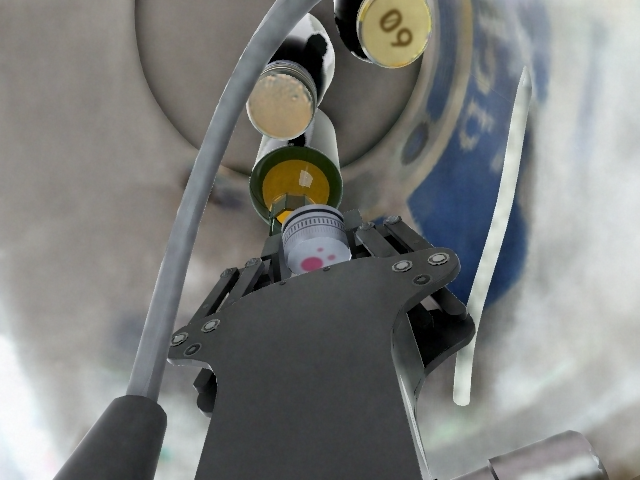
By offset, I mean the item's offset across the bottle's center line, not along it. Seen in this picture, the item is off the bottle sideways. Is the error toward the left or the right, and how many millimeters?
Toward the right, 9.3 mm

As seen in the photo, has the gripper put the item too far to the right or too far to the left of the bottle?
It has put it too far to the right.

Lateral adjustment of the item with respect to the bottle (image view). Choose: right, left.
Left

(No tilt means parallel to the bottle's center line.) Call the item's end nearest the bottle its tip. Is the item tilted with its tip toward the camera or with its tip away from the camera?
It's tilted 11° with its tip toward the camera.

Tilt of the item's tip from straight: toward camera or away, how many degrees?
Toward, 11°

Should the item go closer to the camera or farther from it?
Farther

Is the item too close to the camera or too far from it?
Too close

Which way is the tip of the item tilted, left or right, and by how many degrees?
Left, 8 degrees

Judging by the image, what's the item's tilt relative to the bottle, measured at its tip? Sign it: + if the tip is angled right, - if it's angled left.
-8°
